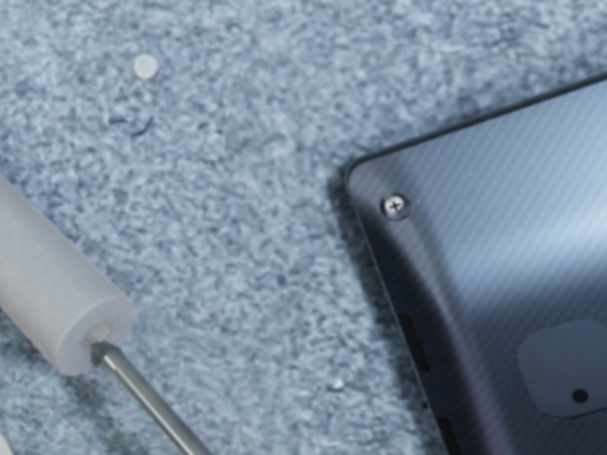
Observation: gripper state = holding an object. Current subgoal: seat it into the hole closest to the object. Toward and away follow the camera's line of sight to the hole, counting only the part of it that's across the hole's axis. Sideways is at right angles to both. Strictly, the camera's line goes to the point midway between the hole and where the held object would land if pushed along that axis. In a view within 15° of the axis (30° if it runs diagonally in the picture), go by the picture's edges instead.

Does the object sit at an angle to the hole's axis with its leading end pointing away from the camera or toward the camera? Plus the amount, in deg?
3 degrees toward

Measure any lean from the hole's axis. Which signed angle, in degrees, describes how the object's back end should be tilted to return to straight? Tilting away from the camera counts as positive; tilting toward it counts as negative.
-3°

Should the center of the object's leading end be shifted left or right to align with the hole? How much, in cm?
0.0 cm

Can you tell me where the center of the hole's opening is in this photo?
(96, 337)

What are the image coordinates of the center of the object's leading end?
(101, 344)

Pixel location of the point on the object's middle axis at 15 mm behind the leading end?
(154, 403)

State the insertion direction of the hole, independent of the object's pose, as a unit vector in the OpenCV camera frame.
[-0.61, -0.53, 0.59]

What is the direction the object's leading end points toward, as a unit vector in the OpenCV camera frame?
[-0.61, -0.57, 0.55]
